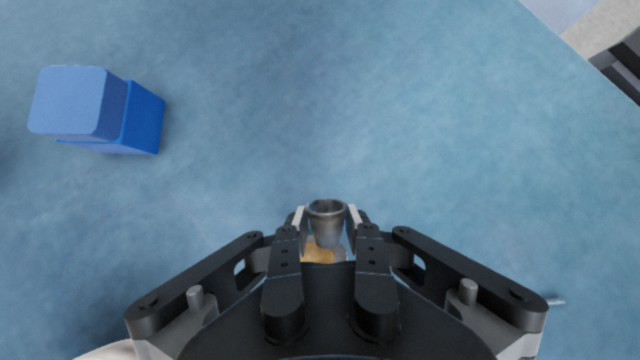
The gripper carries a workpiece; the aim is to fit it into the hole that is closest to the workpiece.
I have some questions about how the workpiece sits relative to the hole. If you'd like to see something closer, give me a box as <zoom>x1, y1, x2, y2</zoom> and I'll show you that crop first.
<zoom>260, 190, 360, 290</zoom>
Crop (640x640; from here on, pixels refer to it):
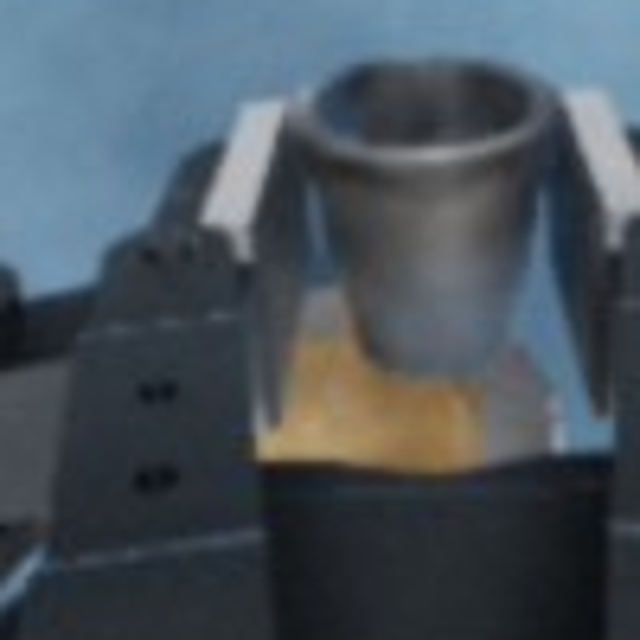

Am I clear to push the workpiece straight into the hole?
No. Tilt the workpiece's back end 8 degrees nearer to the camera, pivoting on its leading end. Move the workpiece 11.5 mm to the left and 10.4 mm nearer to the camera. Then slide it straight in.
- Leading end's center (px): [433, 335]
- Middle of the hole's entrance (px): [344, 421]
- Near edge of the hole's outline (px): [346, 520]
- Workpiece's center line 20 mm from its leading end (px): [427, 187]
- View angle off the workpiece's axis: 57 degrees
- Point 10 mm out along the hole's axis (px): [337, 354]
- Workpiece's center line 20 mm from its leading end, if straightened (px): [425, 199]
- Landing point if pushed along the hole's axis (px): [434, 351]
